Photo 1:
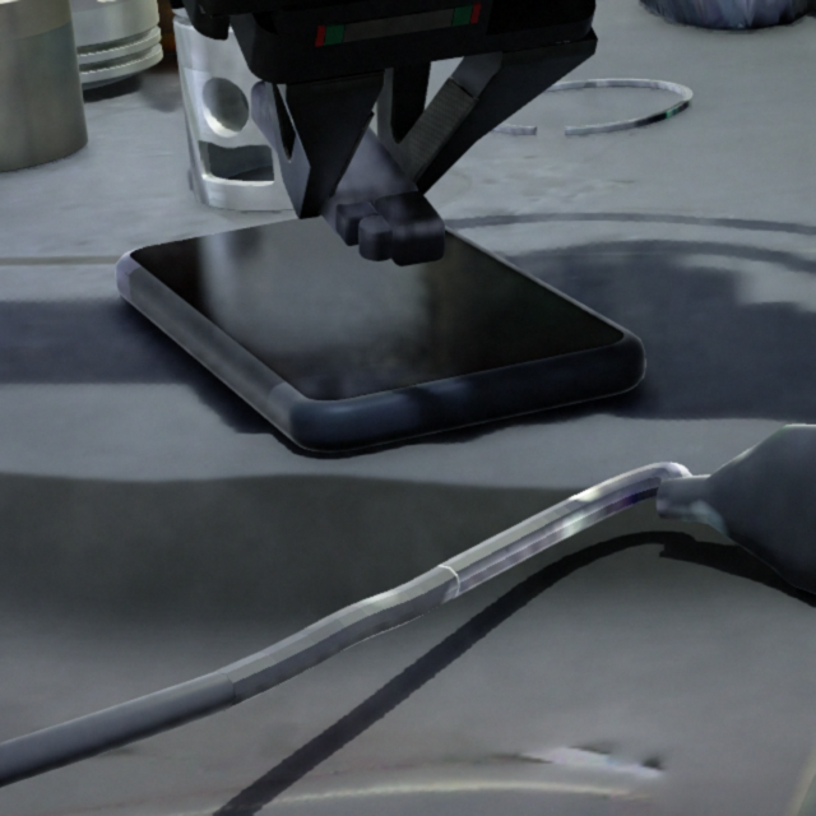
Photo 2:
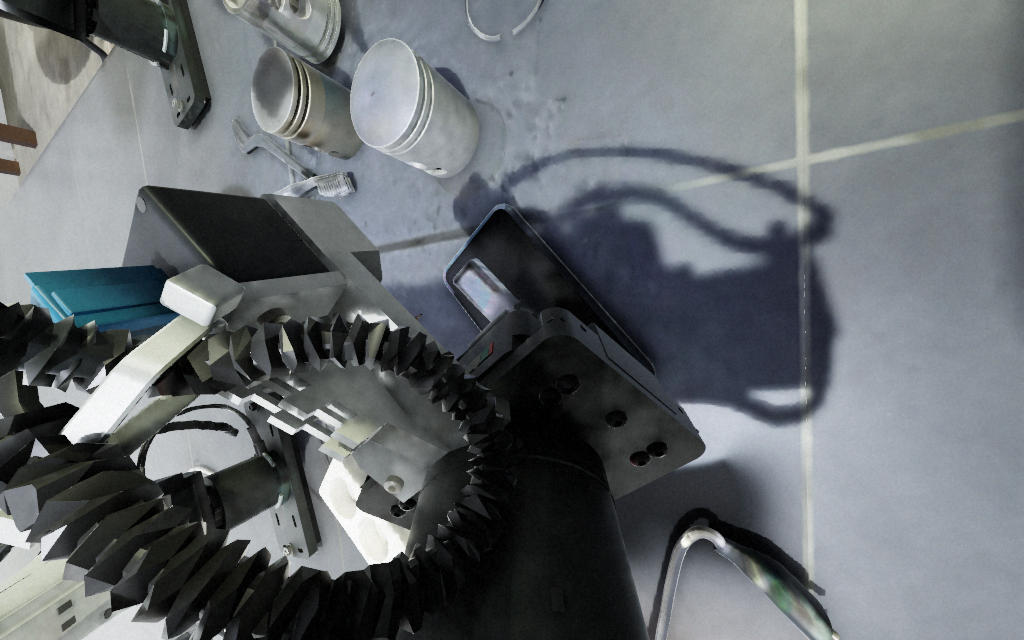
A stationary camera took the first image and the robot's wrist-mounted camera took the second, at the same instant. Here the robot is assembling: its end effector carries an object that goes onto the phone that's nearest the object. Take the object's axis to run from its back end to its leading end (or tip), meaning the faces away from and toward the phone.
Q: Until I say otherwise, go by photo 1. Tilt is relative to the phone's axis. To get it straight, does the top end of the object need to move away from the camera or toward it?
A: Away

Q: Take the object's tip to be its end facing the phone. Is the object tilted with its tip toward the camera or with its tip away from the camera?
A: It's tilted 14.1° with its tip away from the camera.

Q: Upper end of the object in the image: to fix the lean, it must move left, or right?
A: left

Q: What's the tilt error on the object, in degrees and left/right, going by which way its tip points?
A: 5.4° left

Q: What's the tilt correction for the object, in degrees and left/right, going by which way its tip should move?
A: 5.4° right

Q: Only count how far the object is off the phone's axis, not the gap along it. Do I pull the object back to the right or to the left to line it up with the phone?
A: right

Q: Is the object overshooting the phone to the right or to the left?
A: left

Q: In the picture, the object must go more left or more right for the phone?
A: More right

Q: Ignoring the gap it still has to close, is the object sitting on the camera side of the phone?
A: No

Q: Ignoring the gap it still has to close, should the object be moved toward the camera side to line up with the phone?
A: Yes

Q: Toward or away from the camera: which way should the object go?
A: Toward the camera
